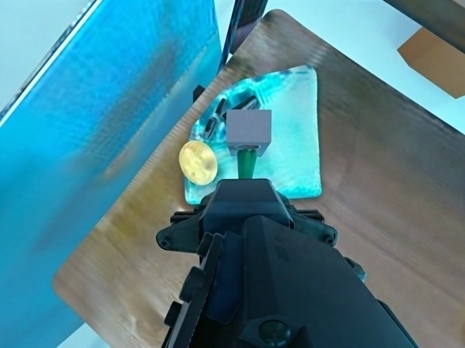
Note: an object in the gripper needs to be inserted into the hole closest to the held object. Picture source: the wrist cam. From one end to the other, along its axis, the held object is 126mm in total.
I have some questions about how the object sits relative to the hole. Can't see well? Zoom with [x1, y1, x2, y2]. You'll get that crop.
[190, 110, 290, 210]
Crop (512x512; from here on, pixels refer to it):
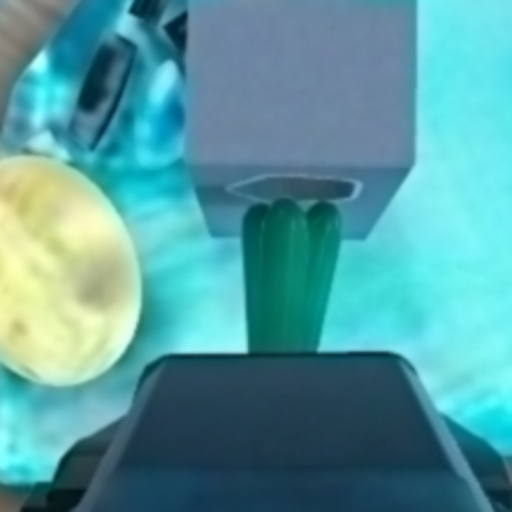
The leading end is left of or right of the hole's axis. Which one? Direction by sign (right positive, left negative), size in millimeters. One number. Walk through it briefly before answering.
Leading end at (295,202), hole at (296,189)
Gap along the axis ≈ 1.6 mm
Pushed straight in, it lands at (295,193)
Its miss has a component of 0.6 px left
Scale that way ≈ 5.87 px/mm
Offset = 0.6 / 5.87 = 0.1 mm
Answer: -0.1
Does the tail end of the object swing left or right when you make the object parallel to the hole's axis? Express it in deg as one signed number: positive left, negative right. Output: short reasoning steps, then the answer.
Leading end at (295,202)
20 mm back along its center line: (290,318)
If it were straight, that would be at (293,319)
The difference has a component of 2.7 px left
At about 5.87 px/mm, that's 2.7 / 5.87 = 0.5 mm
Its tail end leans asin(0.5 / 20) = 1° that way, so its leading end points right
Answer: -1
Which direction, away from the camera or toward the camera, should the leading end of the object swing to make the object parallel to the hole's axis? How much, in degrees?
0 degrees
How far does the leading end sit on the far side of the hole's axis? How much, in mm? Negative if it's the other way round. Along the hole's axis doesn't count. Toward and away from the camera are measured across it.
2.7
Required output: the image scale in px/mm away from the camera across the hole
1.3
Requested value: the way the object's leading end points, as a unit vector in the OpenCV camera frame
[0.05, -1.00, 0.07]
